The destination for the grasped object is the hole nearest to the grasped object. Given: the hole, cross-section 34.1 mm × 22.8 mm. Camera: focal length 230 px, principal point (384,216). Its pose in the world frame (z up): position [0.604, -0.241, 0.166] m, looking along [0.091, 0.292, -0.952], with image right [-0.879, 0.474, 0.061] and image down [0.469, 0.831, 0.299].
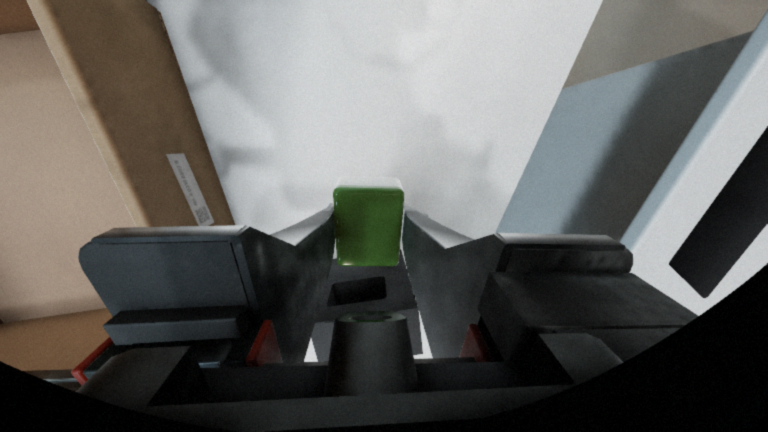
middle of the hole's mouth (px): (357,290)
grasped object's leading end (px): (368,256)
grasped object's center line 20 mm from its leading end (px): (368,225)
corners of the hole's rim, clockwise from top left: (332,283), (384,275), (387,298), (325,307)
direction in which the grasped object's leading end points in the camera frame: [-0.04, 0.90, 0.43]
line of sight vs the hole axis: 56°
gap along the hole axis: 21.6 mm
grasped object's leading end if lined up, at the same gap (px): (351,258)
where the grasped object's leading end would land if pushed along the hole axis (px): (373,287)
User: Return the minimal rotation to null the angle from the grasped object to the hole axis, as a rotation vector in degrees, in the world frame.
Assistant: [8, -3, 9]
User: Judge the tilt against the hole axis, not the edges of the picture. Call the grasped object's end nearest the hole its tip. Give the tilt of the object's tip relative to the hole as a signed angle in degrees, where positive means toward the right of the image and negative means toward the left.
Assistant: -8°
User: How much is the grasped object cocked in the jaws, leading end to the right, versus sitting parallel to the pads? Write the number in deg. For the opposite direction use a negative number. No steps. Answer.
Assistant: -1
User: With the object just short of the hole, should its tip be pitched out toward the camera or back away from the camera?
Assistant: Out toward the camera
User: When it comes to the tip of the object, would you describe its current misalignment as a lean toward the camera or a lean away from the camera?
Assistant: Away
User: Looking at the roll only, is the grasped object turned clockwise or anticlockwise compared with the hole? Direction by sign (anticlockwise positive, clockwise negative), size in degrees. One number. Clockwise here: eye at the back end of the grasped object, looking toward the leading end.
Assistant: -1
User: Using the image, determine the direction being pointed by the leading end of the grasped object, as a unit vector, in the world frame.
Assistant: [0.50, 0.85, -0.15]
